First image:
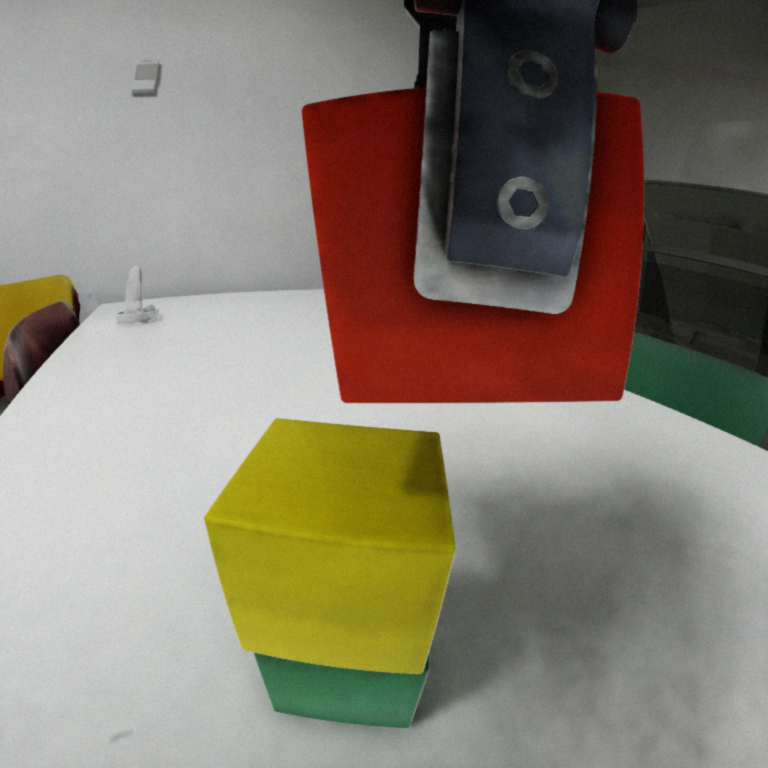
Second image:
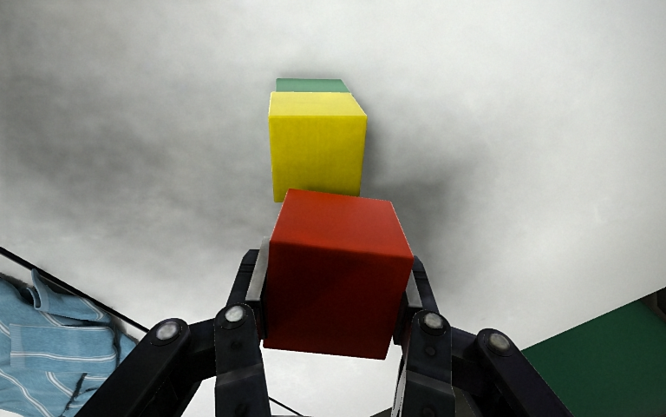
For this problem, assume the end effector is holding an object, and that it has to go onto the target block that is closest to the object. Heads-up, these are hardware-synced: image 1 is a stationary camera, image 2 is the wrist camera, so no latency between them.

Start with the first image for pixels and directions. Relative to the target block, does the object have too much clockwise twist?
Yes.
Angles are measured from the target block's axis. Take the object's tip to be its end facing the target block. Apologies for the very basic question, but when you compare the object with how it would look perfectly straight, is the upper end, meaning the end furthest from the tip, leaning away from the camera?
No
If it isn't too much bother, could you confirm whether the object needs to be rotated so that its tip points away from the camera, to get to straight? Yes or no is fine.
No
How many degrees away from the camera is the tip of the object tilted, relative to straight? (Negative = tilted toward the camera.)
8°
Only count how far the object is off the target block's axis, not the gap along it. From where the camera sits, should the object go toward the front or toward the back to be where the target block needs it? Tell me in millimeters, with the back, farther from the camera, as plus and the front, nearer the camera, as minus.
-6.1 mm
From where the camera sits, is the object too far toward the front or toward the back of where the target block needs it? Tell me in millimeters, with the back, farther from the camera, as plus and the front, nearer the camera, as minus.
+6.1 mm
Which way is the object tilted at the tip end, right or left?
Right
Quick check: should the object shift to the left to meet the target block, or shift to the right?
It should shift to the left.
